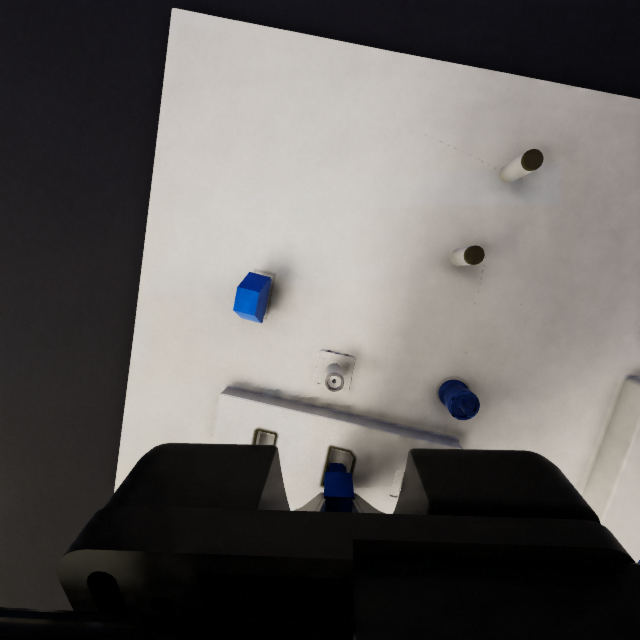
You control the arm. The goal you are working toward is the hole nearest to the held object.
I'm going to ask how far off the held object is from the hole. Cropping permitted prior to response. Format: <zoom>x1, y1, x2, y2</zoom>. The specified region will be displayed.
<zoom>260, 420, 360, 520</zoom>
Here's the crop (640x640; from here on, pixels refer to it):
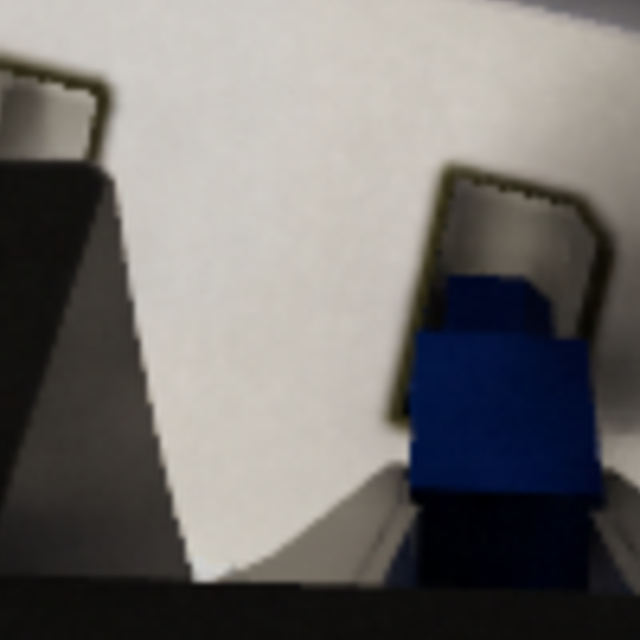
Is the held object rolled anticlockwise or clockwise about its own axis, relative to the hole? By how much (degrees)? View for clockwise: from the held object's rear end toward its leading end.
Anticlockwise, 11°
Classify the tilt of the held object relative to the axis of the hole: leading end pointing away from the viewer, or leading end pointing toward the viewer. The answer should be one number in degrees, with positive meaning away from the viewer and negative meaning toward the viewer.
0
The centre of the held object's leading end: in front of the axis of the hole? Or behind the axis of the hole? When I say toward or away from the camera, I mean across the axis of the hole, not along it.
Behind
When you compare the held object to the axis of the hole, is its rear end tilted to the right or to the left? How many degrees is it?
Right, 1°
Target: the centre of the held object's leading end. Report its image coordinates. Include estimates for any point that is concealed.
(498,377)
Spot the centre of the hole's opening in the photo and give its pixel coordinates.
(503,316)
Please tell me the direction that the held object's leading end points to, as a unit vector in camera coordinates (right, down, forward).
[0.04, -0.16, 0.99]
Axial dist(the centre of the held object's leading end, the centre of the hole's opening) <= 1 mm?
Yes
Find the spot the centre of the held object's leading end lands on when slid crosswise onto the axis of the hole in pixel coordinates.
(503,319)
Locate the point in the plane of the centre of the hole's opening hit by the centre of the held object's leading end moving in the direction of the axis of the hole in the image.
(498,374)
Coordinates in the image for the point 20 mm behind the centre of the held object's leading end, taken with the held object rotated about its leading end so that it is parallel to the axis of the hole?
(496,571)
